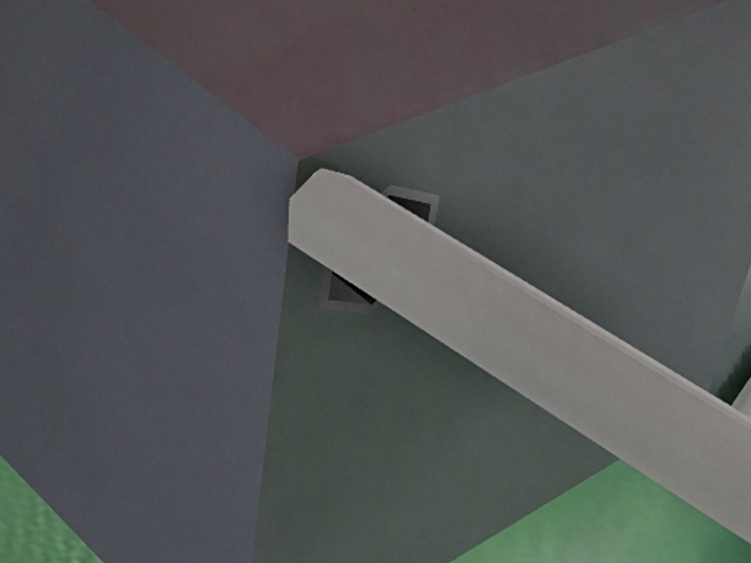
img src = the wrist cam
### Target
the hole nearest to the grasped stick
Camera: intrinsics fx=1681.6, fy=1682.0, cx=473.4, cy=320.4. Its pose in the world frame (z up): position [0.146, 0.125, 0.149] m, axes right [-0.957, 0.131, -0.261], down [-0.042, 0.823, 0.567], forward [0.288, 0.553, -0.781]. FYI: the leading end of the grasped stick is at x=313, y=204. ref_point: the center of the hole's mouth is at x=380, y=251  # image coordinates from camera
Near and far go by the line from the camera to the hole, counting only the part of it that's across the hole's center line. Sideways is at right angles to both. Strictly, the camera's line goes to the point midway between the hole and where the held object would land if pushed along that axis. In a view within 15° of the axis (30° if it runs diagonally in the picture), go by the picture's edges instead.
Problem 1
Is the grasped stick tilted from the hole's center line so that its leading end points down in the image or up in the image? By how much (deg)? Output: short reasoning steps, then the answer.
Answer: Leading end at x=313, y=204
20 mm back along its center line: x=660, y=422
If it were straight, that would be at x=641, y=460
The difference has a component of 41.6 px up in the image
At about 25.61 px/mm, that's 41.6 / 25.61 = 1.6 mm
Its tail end leans asin(1.6 / 20) = 5° that way, so its leading end points down in the image
=> Down, 5°

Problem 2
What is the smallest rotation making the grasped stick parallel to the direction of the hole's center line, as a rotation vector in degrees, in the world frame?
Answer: [-2, 3, -4]

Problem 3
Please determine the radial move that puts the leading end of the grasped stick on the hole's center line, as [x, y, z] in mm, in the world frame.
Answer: [-1.3, 6.9, -5.6]

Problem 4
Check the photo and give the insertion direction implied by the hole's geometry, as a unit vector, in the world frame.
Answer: [0.82, -0.26, -0.51]

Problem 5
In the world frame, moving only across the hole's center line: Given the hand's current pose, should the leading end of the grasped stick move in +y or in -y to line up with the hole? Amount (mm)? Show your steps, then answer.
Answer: Move down in the image ≈ -0.2 mm, along [0.55, 0.57, 0.61]
Move away from the camera ≈ 9.0 mm, along [-0.13, 0.78, -0.61]
y: -0.2 × 0.57 + 9.0 × 0.78 = 6.9 mm
=> +y, 6.9 mm

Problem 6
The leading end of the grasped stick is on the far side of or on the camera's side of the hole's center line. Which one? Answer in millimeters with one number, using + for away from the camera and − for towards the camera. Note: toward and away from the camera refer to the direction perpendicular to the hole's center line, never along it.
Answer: -9.0

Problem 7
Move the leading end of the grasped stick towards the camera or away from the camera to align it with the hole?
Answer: Away

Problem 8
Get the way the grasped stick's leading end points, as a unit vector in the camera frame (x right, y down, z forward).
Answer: [-0.72, -0.46, 0.51]

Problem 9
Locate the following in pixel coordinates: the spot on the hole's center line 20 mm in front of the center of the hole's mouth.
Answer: x=678, y=483

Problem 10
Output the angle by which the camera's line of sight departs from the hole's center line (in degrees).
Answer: 57°

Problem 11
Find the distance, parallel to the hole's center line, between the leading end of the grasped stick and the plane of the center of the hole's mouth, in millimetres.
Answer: 1.6 mm

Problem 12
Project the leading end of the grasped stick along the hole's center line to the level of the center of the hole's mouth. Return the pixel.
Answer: x=291, y=187
